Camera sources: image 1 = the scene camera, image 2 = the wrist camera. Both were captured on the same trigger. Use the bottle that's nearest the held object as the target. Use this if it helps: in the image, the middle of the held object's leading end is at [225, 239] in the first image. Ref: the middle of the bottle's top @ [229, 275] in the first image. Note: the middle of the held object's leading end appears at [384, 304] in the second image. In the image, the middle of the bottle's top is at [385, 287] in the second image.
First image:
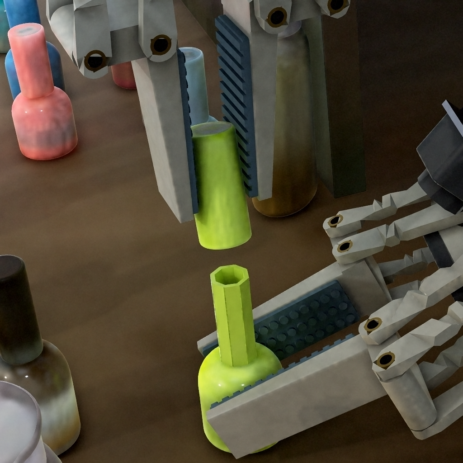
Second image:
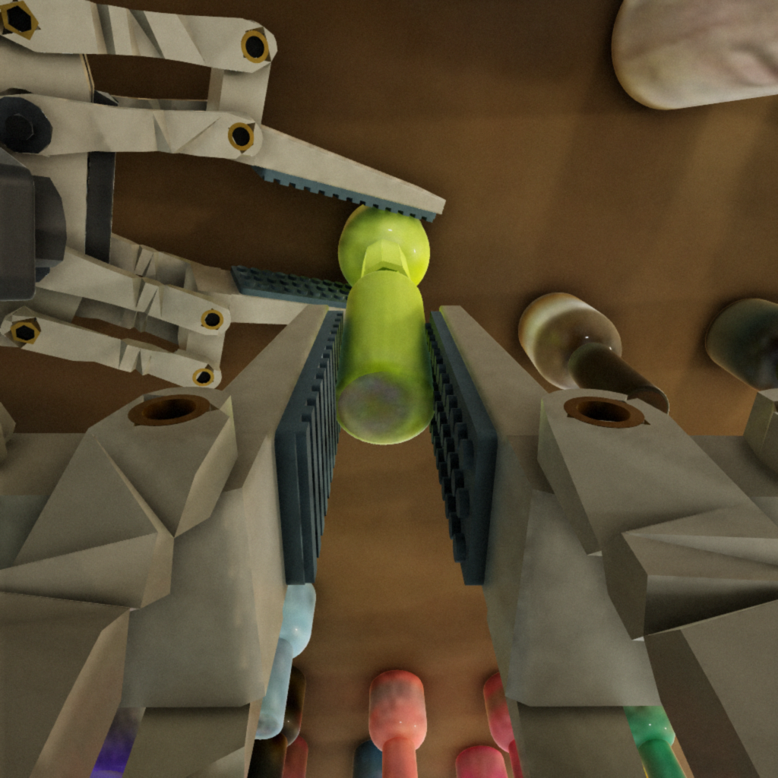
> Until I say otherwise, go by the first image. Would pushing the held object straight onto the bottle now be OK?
No. Swing the held object's tail end 3 degrees right and 12 degrees towards the camera, pivoting on its leading end. Then guide it straight on.
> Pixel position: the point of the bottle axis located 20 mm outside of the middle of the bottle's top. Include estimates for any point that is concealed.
[223, 223]
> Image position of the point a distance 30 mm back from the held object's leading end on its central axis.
[210, 149]
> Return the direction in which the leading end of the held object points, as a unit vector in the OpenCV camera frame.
[0.16, 0.92, 0.36]
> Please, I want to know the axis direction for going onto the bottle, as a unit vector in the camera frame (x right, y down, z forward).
[0.09, 0.83, 0.55]
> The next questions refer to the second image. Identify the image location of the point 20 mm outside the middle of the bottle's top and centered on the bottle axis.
[387, 309]
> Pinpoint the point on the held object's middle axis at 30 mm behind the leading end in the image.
[384, 385]
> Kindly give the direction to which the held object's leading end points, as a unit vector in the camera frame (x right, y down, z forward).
[0.00, -0.61, 0.80]
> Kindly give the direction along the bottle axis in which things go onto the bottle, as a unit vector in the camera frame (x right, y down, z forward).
[-0.02, -0.42, 0.91]
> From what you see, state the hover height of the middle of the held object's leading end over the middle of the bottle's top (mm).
13.5 mm
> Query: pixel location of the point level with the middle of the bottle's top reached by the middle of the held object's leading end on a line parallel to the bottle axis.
[383, 289]
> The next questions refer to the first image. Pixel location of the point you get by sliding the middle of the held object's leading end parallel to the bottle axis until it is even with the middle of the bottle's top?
[229, 274]
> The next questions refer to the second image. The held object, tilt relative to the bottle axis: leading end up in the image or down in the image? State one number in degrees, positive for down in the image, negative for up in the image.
-12
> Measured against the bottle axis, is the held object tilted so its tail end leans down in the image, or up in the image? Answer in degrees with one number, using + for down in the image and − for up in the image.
+12
